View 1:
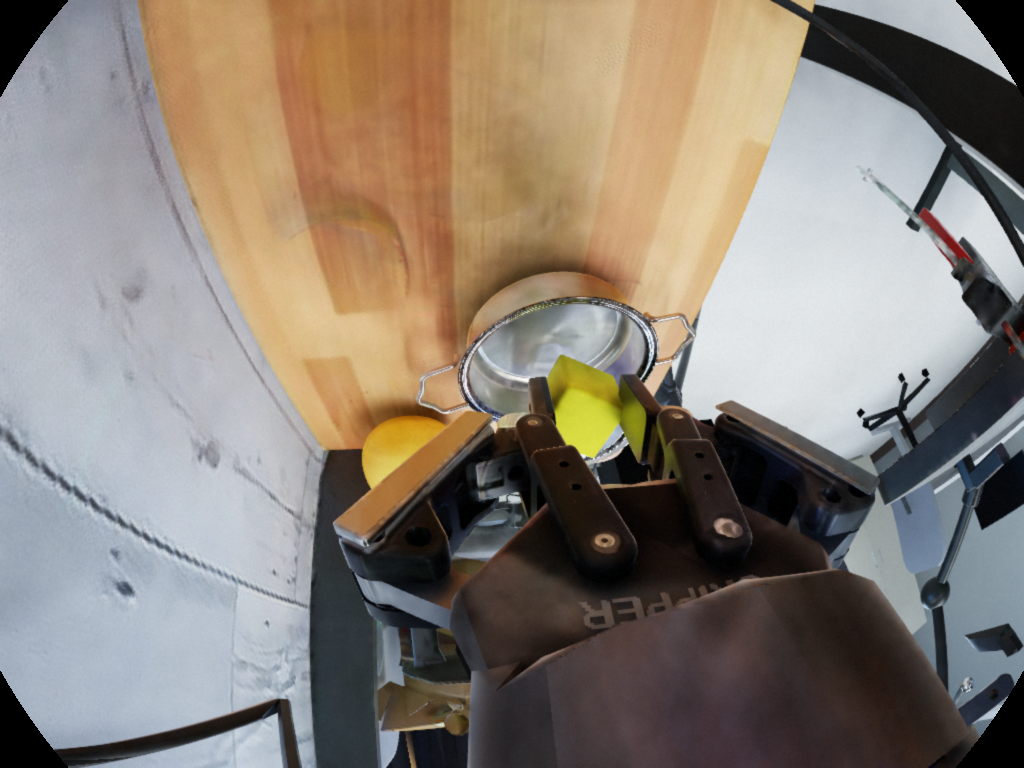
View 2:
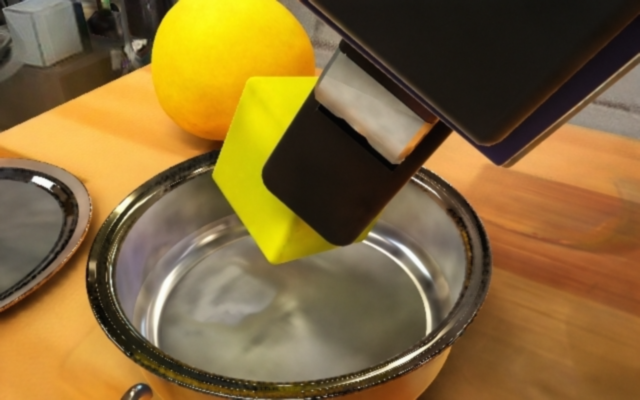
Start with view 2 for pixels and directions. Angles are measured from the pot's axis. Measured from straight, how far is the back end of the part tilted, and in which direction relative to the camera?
7°, toward the camera

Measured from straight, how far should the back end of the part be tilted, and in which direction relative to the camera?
7°, away from the camera

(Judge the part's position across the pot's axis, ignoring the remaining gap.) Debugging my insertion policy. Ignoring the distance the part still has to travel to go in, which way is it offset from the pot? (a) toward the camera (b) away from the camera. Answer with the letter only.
a

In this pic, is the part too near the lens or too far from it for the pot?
Too near

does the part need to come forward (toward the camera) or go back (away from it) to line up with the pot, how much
back, 4.0 mm

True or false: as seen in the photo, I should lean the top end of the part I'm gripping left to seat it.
True

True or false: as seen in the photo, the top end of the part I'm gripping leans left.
False
